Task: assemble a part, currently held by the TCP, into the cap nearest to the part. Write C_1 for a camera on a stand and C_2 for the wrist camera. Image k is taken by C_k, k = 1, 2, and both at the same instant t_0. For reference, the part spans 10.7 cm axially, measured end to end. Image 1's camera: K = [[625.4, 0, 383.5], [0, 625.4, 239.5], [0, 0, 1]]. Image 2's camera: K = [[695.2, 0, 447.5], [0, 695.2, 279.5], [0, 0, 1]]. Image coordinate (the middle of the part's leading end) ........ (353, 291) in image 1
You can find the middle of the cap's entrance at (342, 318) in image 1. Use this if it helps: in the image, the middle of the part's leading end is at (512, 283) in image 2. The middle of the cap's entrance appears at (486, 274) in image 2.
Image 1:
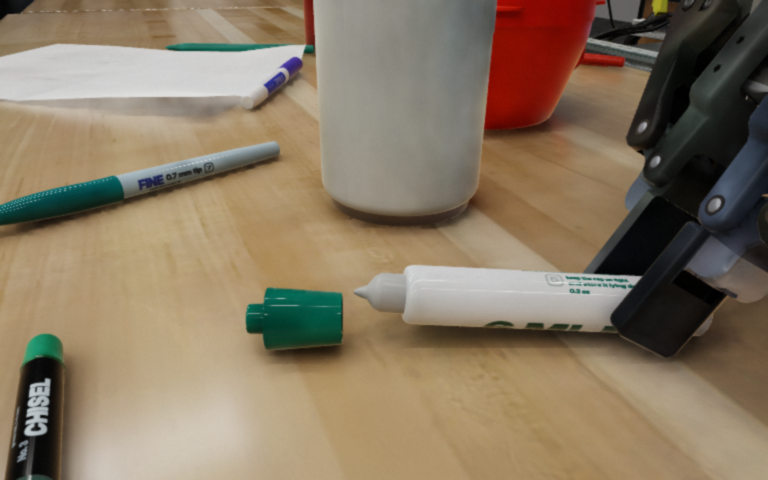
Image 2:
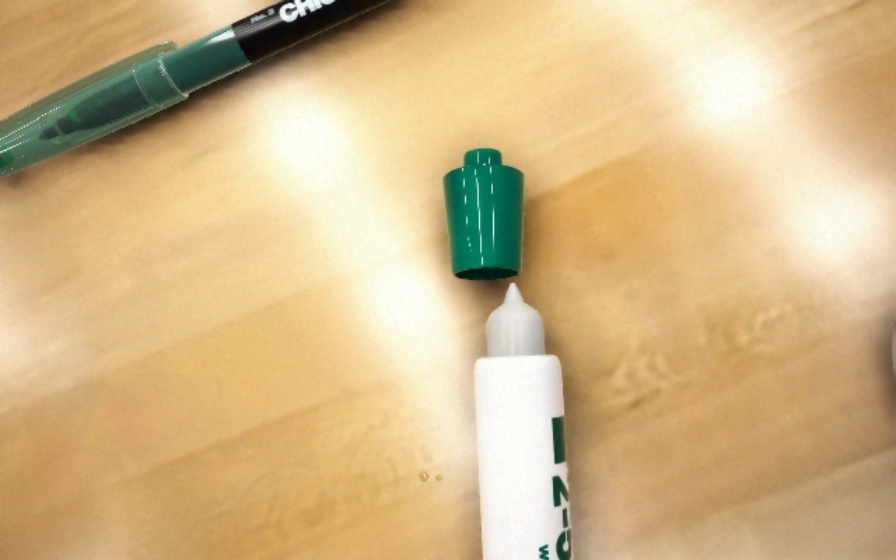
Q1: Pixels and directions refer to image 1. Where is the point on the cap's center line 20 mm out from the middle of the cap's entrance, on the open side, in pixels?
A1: (410, 317)
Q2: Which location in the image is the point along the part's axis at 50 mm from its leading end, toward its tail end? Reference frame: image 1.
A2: (518, 299)
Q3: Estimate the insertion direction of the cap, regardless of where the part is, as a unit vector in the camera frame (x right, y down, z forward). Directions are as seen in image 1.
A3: [-1.00, 0.00, -0.04]
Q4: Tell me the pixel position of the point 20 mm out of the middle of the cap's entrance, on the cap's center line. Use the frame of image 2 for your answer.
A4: (490, 367)
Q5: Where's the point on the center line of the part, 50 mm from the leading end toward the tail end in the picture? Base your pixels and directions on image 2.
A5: (526, 534)
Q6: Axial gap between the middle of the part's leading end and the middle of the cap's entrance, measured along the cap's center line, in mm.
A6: 3.4 mm
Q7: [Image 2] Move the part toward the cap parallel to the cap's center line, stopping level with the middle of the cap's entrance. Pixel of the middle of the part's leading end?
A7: (511, 267)
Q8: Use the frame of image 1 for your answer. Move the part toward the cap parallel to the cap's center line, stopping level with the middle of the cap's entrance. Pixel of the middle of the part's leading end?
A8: (342, 291)
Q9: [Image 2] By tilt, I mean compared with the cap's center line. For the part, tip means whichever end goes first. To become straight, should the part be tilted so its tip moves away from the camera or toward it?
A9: It should be tilted so its tip moves away from the camera.
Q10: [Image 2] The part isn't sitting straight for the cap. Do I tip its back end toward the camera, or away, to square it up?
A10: Toward
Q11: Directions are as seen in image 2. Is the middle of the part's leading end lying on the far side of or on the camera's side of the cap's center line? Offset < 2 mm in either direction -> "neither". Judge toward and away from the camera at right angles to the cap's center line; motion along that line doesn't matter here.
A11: Camera's side
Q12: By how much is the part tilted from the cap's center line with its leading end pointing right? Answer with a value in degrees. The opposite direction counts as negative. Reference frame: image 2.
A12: -1
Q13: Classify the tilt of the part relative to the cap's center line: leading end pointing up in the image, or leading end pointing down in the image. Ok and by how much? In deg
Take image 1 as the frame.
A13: Up, 3°
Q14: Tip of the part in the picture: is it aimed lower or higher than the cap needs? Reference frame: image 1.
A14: higher
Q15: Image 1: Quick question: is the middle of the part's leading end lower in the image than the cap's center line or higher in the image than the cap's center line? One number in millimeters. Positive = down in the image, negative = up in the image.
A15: -7.8
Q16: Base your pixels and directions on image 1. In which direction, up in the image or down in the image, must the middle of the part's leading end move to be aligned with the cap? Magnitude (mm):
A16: Down, 7.8 mm
